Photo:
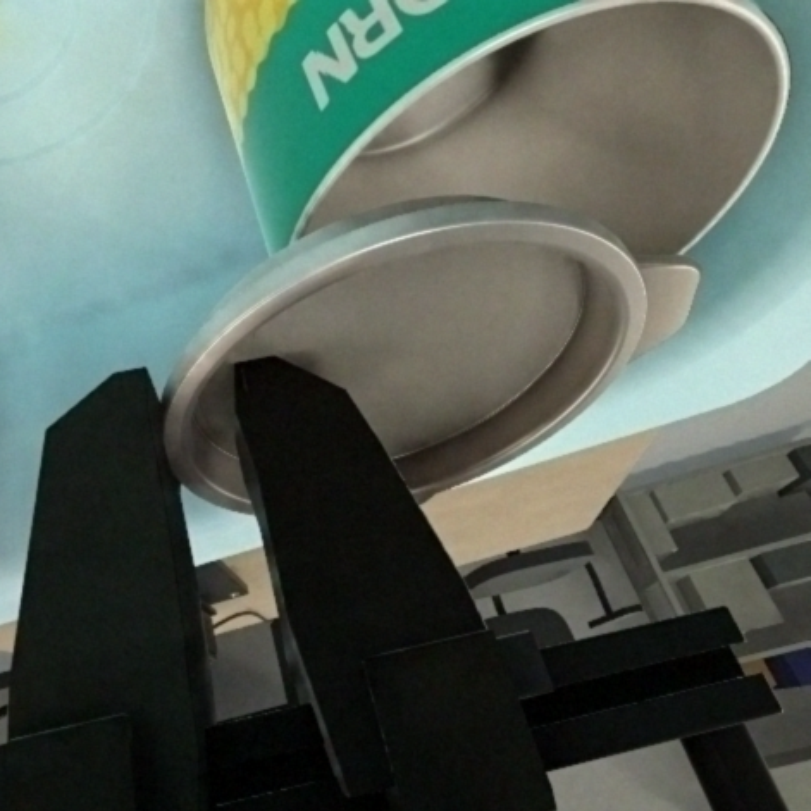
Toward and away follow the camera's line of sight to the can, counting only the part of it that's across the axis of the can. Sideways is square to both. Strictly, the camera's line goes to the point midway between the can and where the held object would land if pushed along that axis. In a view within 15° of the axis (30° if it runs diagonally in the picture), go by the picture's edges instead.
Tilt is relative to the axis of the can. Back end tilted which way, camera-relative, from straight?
Toward the camera.
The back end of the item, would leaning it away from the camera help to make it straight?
Yes
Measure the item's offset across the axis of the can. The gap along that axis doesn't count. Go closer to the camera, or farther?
Closer.
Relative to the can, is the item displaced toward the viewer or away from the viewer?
Away from the viewer
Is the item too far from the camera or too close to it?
Too far from the camera, by 4.8 mm.
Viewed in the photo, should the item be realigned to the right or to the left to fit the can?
Right
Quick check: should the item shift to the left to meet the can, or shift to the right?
It should shift to the right.
